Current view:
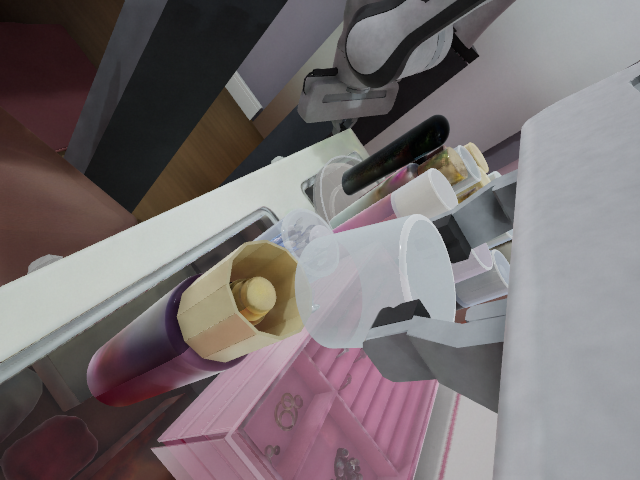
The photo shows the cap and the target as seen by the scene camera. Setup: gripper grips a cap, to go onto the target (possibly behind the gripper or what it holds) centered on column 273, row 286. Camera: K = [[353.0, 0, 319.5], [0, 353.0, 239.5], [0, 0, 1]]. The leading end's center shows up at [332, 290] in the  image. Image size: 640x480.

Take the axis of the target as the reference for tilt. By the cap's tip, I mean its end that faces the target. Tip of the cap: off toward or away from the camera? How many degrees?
Toward, 2°
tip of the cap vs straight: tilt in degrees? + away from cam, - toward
-2°
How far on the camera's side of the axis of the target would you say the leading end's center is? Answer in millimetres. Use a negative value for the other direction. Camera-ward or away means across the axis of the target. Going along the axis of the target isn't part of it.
-22.5
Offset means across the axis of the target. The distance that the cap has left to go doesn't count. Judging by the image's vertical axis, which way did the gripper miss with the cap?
Down
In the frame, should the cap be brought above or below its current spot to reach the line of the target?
Above
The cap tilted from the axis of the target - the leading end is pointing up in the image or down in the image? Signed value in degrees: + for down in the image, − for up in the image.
-14
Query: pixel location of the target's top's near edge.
[232, 305]
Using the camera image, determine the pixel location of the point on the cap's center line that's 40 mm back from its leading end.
[417, 279]
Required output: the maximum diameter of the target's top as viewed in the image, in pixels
105 px
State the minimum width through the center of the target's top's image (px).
79 px
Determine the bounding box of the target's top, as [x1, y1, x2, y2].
[226, 239, 312, 339]
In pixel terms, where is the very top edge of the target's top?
[250, 240]
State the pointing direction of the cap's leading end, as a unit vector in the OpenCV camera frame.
[-0.78, 0.19, 0.60]
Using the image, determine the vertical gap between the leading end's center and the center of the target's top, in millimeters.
8.2 mm
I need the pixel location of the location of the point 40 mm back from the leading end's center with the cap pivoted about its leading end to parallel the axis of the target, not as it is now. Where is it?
[406, 256]
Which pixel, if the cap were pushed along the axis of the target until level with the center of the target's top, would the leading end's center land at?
[319, 296]
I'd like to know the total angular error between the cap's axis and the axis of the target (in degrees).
15°
